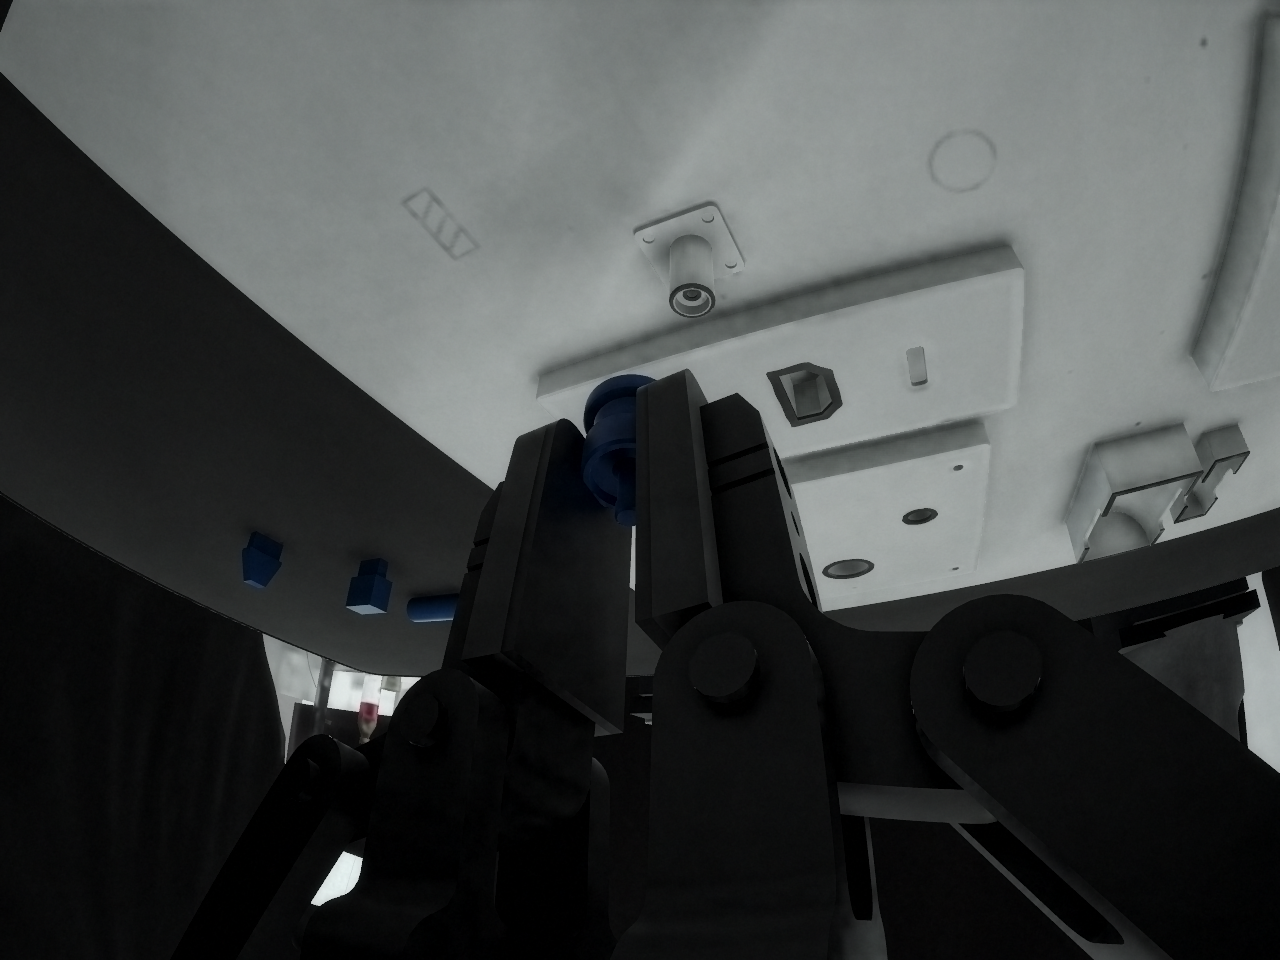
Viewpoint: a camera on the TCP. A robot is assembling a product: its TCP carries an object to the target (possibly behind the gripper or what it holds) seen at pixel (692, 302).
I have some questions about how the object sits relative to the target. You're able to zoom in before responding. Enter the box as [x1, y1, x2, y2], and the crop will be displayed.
[490, 260, 890, 660]
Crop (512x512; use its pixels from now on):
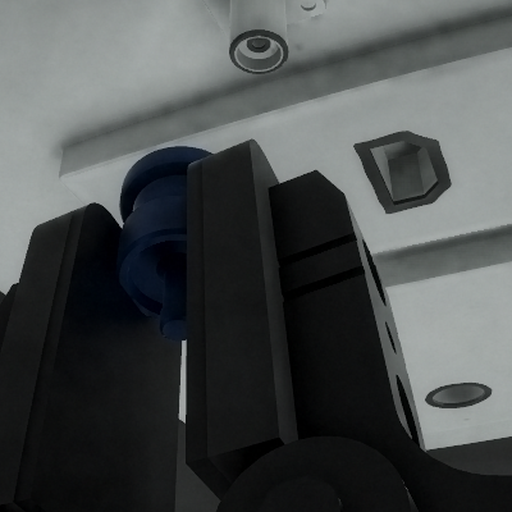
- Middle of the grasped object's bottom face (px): [182, 194]
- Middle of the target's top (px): [259, 54]
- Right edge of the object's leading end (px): [243, 195]
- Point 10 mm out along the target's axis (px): [260, 105]
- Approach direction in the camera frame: [0.04, -0.86, 0.51]
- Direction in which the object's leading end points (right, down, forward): [0.02, -0.68, 0.74]
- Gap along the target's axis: 0.026 m
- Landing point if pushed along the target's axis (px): [191, 48]
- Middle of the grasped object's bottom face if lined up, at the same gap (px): [262, 200]
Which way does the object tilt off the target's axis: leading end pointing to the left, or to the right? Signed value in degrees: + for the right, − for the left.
-1.4
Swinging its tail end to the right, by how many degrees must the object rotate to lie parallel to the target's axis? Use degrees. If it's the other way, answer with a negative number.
-1.4
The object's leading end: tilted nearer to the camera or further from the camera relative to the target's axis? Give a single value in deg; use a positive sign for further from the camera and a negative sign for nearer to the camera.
17.0
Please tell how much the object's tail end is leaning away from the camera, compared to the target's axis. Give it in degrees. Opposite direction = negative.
-17.0
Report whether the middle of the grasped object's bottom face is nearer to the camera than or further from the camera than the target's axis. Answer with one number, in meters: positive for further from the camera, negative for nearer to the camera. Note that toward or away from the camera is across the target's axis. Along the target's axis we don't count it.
-0.001
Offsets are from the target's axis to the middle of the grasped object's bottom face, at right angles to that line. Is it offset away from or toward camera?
Toward
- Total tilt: 17.0°
